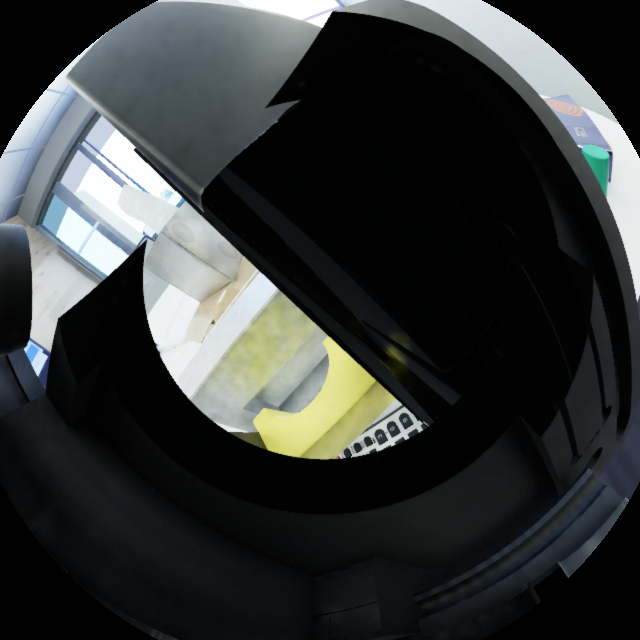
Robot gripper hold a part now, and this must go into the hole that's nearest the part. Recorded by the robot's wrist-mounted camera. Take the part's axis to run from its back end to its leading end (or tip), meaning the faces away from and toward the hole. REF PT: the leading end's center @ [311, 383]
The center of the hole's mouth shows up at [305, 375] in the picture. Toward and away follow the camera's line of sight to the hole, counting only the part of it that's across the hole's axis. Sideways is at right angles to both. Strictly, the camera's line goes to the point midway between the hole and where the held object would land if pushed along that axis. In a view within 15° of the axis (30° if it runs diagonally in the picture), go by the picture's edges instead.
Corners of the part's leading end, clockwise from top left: [335, 323], [367, 346], [293, 426], [251, 420]
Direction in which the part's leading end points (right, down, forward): [-0.51, -0.52, 0.69]
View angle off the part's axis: 56 deg
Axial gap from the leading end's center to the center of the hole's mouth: 6.5 mm
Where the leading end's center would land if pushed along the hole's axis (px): [305, 375]

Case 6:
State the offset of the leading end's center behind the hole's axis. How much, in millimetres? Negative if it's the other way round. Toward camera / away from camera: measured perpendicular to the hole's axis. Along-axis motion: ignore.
-0.1

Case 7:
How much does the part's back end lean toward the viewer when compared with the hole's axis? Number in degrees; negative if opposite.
-6

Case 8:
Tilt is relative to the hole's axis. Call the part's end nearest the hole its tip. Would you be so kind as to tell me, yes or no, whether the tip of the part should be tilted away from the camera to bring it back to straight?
Yes

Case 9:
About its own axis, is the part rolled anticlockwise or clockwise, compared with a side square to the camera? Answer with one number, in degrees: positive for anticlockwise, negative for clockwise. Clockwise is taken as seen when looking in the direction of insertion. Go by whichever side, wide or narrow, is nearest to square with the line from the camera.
22

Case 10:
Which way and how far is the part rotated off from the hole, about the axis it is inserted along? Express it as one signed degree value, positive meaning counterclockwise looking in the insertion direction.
+4°

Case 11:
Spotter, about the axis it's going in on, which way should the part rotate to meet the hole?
Clockwise
